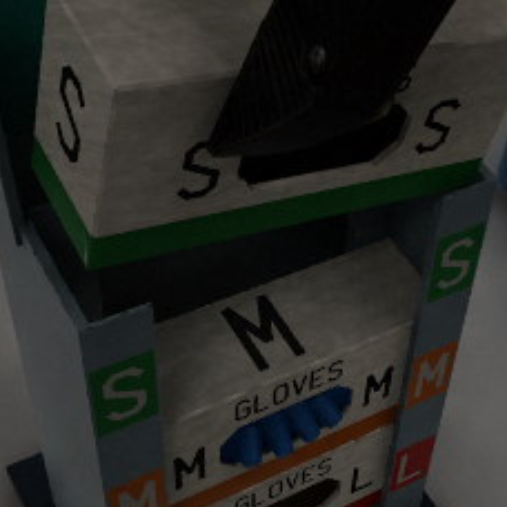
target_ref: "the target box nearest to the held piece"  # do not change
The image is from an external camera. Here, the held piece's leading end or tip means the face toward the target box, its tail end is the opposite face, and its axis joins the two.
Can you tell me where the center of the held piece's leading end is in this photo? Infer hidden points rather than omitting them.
[268, 177]

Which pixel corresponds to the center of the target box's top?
[262, 331]

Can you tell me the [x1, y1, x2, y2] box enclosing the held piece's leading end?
[29, 103, 471, 273]

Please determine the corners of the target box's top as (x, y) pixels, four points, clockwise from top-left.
[58, 357], [390, 234], [450, 308], [107, 450]

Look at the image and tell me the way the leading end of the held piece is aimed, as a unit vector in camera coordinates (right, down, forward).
[-0.29, 0.65, 0.70]

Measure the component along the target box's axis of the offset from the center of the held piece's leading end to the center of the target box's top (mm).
77.2

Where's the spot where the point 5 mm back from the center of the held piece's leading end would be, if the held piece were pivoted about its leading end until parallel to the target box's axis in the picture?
[268, 165]

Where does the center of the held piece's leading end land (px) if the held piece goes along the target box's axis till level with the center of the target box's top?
[263, 330]

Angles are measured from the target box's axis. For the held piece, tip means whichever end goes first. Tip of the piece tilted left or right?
Left

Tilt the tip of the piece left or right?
Right

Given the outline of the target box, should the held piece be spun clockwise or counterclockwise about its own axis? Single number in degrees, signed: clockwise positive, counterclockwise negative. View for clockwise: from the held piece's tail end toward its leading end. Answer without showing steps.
0
